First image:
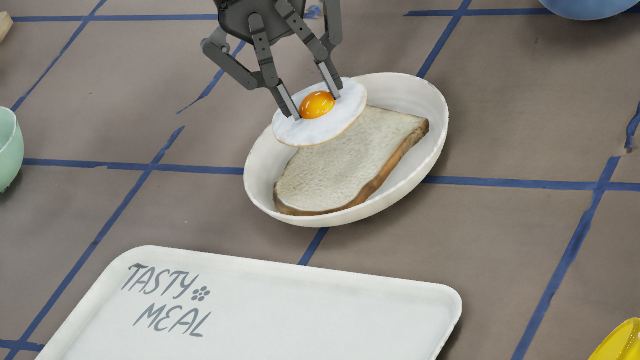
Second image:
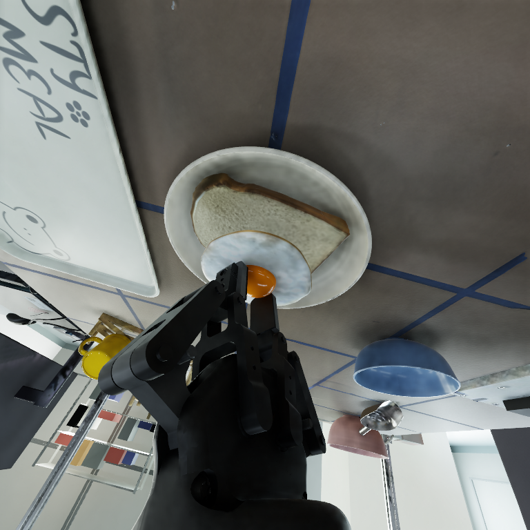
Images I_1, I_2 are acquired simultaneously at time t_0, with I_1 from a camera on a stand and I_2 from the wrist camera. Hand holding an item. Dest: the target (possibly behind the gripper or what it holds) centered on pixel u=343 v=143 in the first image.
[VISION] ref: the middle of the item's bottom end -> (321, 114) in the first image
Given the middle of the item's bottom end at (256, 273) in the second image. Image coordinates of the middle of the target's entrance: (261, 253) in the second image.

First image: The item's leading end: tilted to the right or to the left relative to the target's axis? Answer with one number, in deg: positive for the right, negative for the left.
1
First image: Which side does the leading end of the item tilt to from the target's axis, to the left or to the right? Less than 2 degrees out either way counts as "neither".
neither
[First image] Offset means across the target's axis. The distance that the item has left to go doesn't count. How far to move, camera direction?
8.2 mm toward the camera.
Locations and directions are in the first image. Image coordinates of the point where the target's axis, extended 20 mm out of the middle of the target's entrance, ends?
(336, 126)
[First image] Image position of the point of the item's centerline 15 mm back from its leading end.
(315, 101)
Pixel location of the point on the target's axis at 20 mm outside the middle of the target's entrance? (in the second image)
(257, 268)
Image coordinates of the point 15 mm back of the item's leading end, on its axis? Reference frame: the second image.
(252, 287)
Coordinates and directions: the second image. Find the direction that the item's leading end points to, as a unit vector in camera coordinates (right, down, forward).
[0.19, -0.72, 0.67]
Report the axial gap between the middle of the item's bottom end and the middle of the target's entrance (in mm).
33.4 mm
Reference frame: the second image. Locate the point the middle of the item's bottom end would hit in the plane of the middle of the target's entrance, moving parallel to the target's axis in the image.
(264, 246)
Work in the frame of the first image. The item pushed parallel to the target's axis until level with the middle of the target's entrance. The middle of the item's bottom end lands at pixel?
(334, 142)
